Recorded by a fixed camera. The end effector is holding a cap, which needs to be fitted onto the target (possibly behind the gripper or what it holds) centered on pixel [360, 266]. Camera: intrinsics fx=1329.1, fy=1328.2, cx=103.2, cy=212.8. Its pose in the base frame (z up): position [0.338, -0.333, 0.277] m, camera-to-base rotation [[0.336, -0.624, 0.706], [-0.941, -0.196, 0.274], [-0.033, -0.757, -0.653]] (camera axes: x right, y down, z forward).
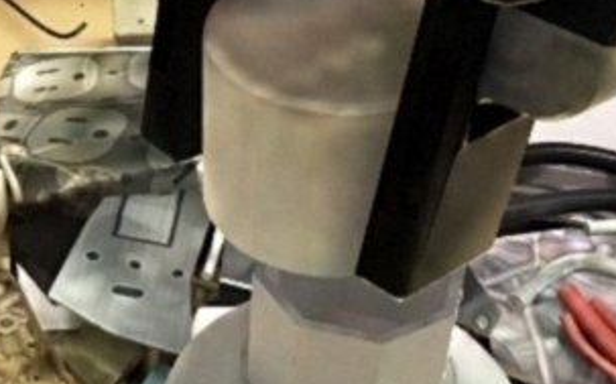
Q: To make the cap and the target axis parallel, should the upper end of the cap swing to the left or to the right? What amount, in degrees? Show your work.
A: Lower end at (328, 193)
20 mm back along its center line: (338, 65)
If it were straight, that would be at (341, 65)
The difference has a component of 2.7 px to the left
At about 8.49 px/mm, that's 2.7 / 8.49 = 0.3 mm
Its upper end leans asin(0.3 / 20) = 1° that way, so its lower end points to the right
So: 1° right
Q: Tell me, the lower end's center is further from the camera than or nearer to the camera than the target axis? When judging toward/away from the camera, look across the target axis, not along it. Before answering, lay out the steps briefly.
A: Lower end at (328, 193), target at (360, 266)
Gap along the axis ≈ 4.1 mm
Pushed straight on, it lands at (325, 217)
Its miss has a component of 44.6 px further from the camera
Scale that way ≈ 5.16 px/mm
Offset = 44.6 / 5.16 = 8.6 mm
So: Further
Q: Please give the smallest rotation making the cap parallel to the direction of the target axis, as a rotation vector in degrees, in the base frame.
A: [1, 0, 0]
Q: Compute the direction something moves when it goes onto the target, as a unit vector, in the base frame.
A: [0.00, 0.00, -1.00]
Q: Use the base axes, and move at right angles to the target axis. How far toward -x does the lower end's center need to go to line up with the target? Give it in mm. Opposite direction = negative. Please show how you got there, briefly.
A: Move to the right ≈ 5.1 mm, along [0.13, -0.99, 0.00]
Move further from the camera ≈ -8.6 mm, along [0.99, 0.13, 0.00]
x: 5.1 × 0.13 + -8.6 × 0.99 = -7.9 mm
So: 7.9
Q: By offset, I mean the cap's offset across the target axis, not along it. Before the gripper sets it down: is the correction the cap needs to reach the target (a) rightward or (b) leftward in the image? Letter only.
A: a
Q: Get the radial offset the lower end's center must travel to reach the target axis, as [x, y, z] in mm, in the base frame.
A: [-7.9, -6.2, 0.0]
